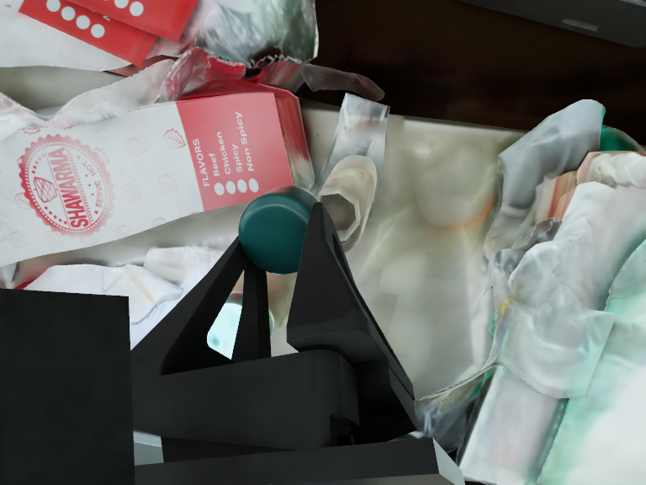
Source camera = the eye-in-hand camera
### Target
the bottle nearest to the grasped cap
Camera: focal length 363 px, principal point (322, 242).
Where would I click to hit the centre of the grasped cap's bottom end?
(291, 222)
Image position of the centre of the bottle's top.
(332, 217)
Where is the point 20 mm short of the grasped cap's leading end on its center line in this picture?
(278, 235)
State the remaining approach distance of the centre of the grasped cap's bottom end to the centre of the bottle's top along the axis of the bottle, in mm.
Hard to tell when looking along the axis: about 12 to 33 mm. A side view would help.
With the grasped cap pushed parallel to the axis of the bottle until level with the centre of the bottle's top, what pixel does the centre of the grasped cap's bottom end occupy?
(303, 209)
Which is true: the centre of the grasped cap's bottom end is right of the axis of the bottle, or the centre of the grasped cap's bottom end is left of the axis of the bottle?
left
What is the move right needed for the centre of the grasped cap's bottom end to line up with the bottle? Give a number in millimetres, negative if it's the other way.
16.3
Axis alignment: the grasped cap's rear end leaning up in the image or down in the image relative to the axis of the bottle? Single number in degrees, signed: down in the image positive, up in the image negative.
2
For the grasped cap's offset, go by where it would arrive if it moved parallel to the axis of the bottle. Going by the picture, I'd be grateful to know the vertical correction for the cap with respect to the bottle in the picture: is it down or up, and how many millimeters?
Down, 3.7 mm
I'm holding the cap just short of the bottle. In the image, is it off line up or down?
up
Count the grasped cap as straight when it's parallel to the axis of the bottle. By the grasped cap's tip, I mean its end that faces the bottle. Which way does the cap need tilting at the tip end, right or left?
Left
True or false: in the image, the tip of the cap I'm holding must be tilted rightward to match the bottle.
False
